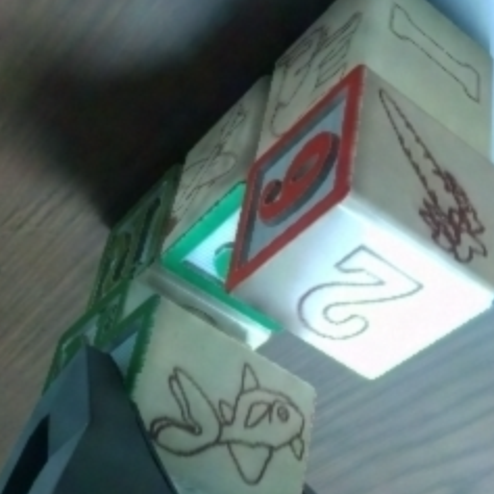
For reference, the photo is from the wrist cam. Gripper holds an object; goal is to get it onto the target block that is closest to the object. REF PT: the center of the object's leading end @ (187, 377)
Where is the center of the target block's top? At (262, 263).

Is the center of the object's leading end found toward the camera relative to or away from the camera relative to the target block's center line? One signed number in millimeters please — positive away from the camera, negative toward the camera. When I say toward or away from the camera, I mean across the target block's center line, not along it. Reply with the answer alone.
-12
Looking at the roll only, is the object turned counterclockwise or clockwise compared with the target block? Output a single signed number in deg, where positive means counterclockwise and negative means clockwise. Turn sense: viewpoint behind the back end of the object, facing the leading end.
-1
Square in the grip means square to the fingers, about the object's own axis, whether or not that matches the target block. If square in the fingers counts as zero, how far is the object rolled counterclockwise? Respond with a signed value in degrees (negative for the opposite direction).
0
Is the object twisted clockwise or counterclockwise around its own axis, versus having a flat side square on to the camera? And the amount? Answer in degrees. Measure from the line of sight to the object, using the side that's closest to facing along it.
clockwise, 27°
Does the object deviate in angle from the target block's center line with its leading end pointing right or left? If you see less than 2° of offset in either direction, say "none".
none
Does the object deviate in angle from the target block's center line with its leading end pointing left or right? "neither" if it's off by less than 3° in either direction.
neither
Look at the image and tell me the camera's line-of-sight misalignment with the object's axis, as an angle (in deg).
54°
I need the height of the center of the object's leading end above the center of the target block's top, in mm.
38 mm
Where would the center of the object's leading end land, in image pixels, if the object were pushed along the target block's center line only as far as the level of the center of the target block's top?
(224, 210)
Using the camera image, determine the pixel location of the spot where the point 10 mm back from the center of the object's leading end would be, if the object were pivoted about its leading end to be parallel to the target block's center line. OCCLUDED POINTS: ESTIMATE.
(175, 428)
